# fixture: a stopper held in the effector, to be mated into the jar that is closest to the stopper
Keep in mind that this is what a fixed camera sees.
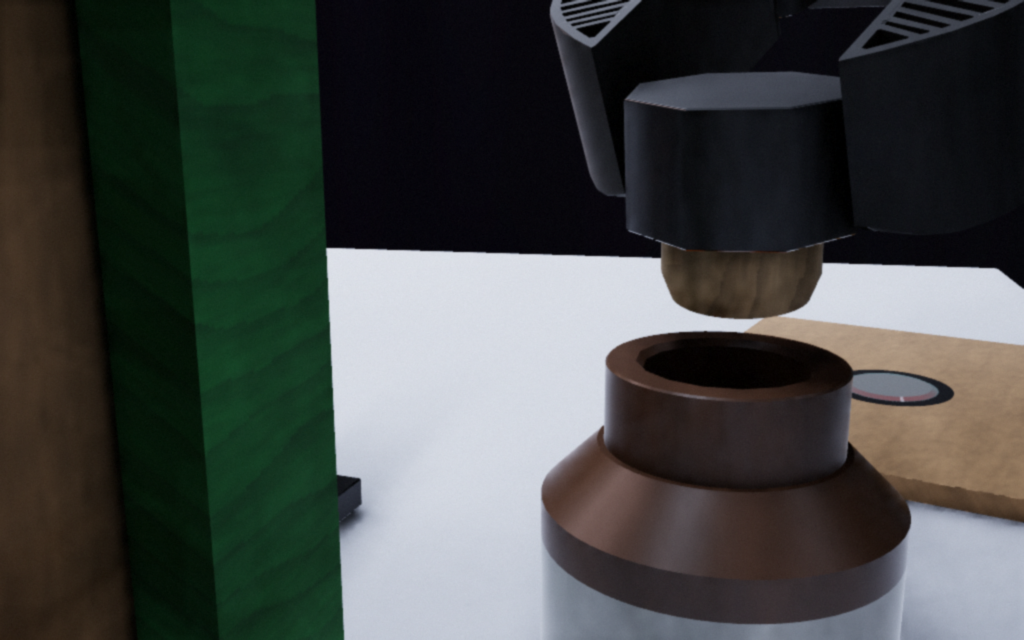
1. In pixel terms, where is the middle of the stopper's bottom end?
(739, 296)
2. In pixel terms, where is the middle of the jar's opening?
(727, 361)
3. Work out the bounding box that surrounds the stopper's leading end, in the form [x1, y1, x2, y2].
[668, 273, 813, 321]
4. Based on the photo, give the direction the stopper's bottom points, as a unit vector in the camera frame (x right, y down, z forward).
[0.06, 0.94, 0.35]
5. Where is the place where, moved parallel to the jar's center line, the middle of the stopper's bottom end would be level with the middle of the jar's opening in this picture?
(736, 355)
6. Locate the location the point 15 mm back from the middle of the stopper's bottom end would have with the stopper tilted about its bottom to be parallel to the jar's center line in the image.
(745, 189)
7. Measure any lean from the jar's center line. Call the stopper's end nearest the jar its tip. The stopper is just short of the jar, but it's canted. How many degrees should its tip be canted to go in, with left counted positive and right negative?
+2°
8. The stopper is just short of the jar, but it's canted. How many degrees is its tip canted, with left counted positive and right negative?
-2°
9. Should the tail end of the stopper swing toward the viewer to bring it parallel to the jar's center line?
No
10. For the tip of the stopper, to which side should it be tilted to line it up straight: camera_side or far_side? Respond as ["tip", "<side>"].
["tip", "camera_side"]
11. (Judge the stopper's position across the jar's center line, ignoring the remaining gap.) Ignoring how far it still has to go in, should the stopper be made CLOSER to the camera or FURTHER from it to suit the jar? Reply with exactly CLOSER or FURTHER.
CLOSER
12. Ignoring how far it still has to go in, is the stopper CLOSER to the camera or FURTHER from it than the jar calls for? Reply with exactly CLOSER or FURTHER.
FURTHER
